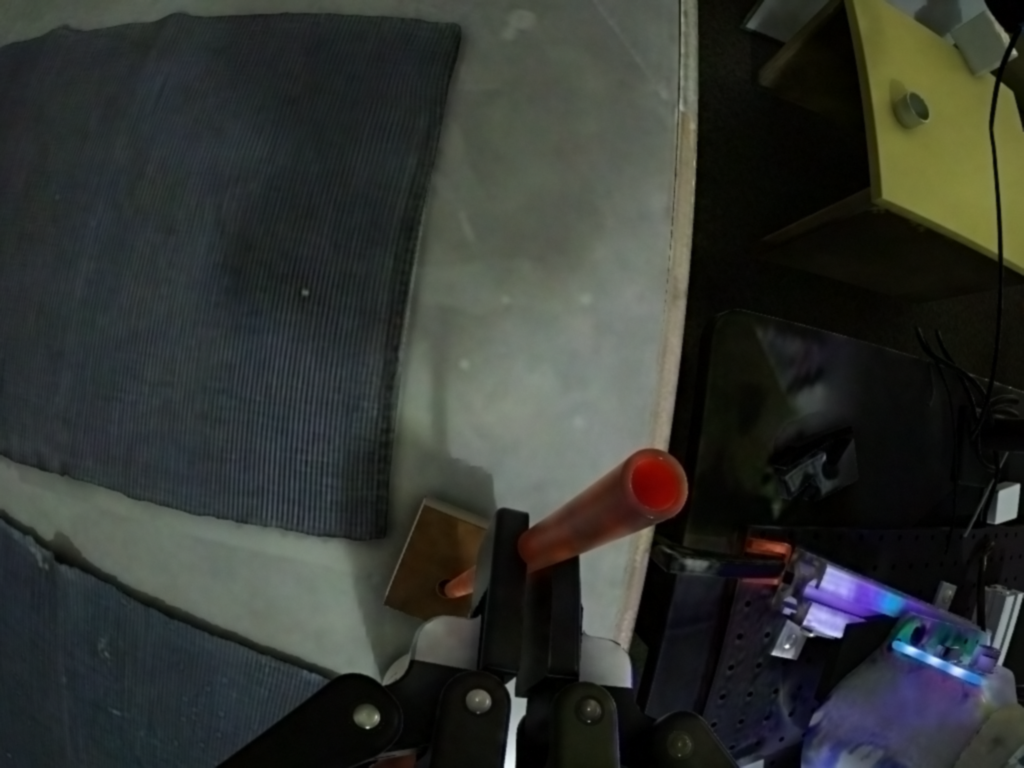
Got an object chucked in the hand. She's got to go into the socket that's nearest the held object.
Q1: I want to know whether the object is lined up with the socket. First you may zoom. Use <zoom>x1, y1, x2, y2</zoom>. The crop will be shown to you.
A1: <zoom>400, 540, 500, 640</zoom>
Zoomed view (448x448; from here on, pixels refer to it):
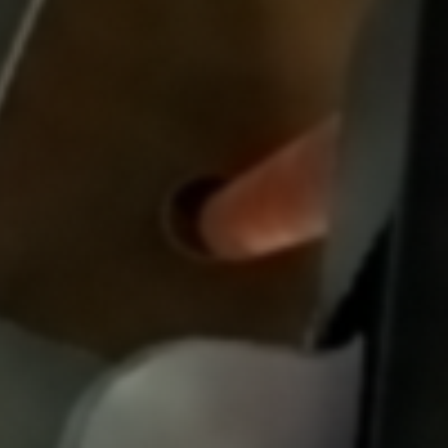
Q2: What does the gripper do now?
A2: Tilt the object's tail end 6° left and 23° away from the camera, pivoting on its leading end. Shift the object 2.9 mm left. Then guide it straight in.
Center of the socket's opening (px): [211, 216]
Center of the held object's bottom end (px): [236, 223]
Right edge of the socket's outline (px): [254, 215]
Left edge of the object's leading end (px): [199, 224]
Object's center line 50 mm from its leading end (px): [289, 198]
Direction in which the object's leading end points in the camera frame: [-0.21, 0.42, 0.88]
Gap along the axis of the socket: 1.7 mm
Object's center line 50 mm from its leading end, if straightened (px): [246, 403]
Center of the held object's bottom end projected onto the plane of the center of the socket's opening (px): [236, 218]
